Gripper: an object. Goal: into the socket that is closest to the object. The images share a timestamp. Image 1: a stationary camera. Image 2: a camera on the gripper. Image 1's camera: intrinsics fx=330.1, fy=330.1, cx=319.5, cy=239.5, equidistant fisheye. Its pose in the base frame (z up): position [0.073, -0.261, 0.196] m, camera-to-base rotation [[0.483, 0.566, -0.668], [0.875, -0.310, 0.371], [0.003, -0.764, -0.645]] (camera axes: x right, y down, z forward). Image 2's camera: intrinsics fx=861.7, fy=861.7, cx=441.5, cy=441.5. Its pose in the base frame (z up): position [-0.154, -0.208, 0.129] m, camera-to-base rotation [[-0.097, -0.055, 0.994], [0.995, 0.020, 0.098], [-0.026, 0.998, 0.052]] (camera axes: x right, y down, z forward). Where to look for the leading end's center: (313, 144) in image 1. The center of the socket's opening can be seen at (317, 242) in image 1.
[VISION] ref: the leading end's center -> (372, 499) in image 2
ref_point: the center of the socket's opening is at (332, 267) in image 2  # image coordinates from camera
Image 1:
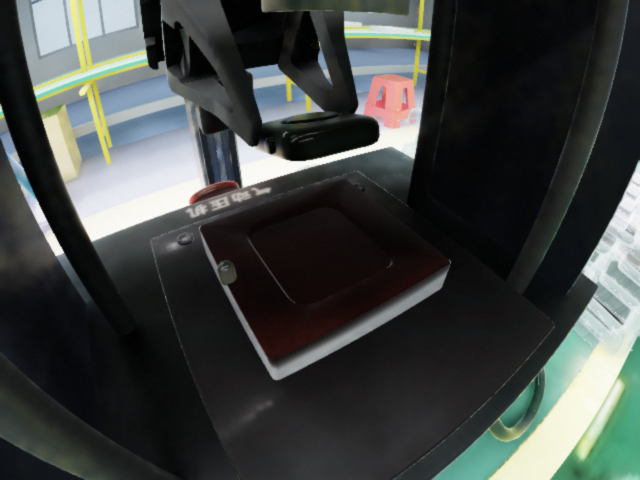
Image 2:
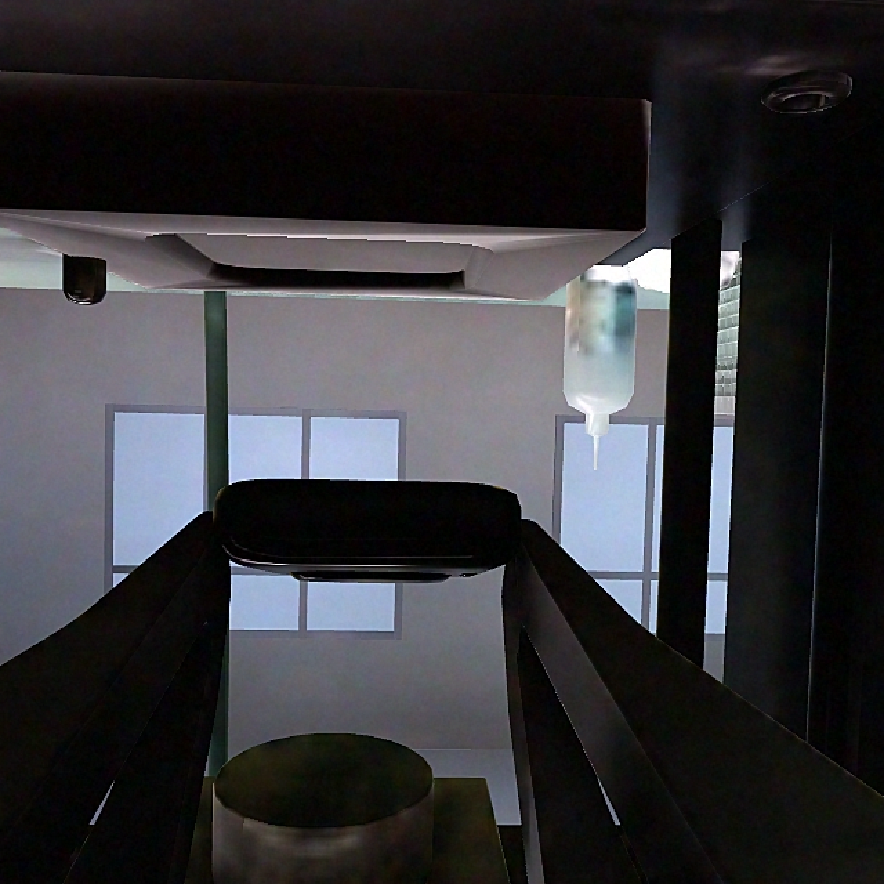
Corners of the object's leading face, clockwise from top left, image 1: (248, 149), (325, 130), (389, 142), (295, 166)
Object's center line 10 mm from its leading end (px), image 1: (310, 119)
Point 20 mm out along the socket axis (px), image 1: (317, 201)
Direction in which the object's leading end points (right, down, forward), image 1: [0.12, 0.87, 0.48]
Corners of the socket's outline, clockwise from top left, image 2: (126, 231), (501, 244), (469, 292), (214, 284)
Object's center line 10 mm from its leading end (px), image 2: (370, 570)
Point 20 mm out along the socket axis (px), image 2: (329, 394)
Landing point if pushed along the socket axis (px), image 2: (378, 253)
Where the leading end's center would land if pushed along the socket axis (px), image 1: (314, 217)

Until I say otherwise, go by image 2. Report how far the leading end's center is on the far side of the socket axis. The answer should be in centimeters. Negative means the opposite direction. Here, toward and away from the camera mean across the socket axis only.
-1.60

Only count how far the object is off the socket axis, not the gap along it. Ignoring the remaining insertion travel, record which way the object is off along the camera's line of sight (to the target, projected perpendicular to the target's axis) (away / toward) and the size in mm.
Toward, 16.0 mm

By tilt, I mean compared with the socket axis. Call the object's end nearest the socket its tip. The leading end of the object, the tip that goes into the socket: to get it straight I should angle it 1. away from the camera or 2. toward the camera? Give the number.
2

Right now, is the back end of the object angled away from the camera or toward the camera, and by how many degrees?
Toward the camera, 13.5 degrees

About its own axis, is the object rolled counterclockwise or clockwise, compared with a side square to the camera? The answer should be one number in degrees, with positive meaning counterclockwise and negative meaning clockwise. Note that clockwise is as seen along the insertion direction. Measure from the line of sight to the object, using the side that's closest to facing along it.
1.7

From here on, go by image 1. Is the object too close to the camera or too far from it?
Too far

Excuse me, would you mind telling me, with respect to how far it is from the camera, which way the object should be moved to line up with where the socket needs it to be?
Nearer the camera
